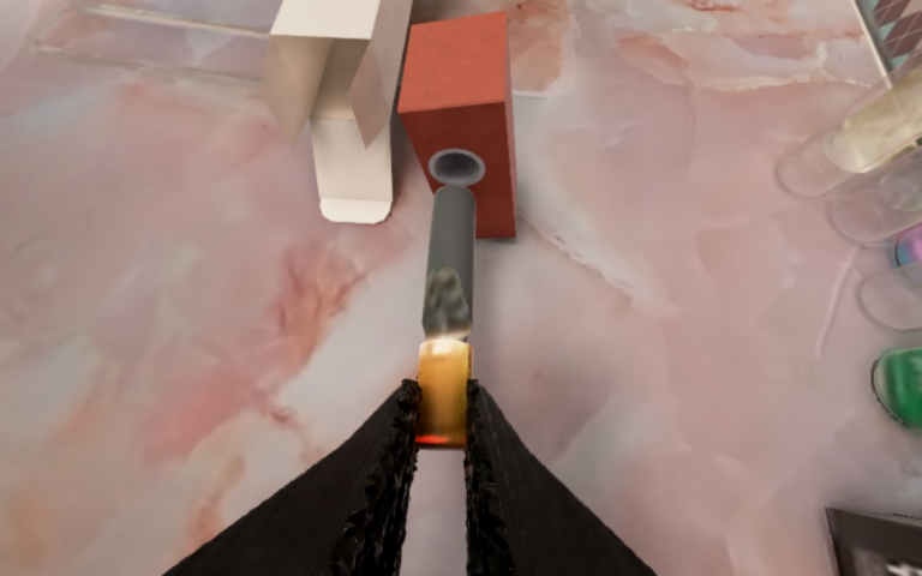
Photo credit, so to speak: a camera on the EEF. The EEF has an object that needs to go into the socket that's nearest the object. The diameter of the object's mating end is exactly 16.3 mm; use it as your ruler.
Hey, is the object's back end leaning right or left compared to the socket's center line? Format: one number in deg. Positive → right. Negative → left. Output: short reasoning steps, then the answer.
Leading end at [454, 199]
50 mm back along its center line: [447, 320]
If it were straight, that would be at [443, 326]
The difference has a component of 2.7 px right
At about 3.08 px/mm, that's 2.7 / 3.08 = 0.9 mm
Its back end leans asin(0.9 / 50) = 1° that way, so its leading end points left
Answer: 1
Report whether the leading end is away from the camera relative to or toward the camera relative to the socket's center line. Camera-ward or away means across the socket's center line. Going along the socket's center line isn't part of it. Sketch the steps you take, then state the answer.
Leading end at [454, 199], socket at [456, 169]
Gap along the axis ≈ 11.1 mm
Pushed straight in, it lands at [456, 175]
Its miss has a component of 6.1 px away from the camera
Scale that way ≈ 1.68 px/mm
Offset = 6.1 / 1.68 = 3.6 mm
Answer: Away
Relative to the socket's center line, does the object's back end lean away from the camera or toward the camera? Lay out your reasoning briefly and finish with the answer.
If it were straight, the object would be seen about 56° from end-on
It's seen about 49° from end-on
Its back end leans 56 - 49 = 7° toward the camera, so its leading end points away from the camera
Answer: Toward
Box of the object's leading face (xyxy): [433, 183, 475, 212]
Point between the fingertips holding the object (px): [442, 400]
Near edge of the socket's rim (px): [458, 152]
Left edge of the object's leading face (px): [433, 197]
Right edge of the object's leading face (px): [475, 200]
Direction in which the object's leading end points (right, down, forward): [0.04, -0.89, 0.46]
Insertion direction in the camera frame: [0.06, -0.93, 0.35]
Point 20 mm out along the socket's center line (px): [453, 214]
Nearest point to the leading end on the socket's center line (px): [454, 193]
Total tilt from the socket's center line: 7 degrees
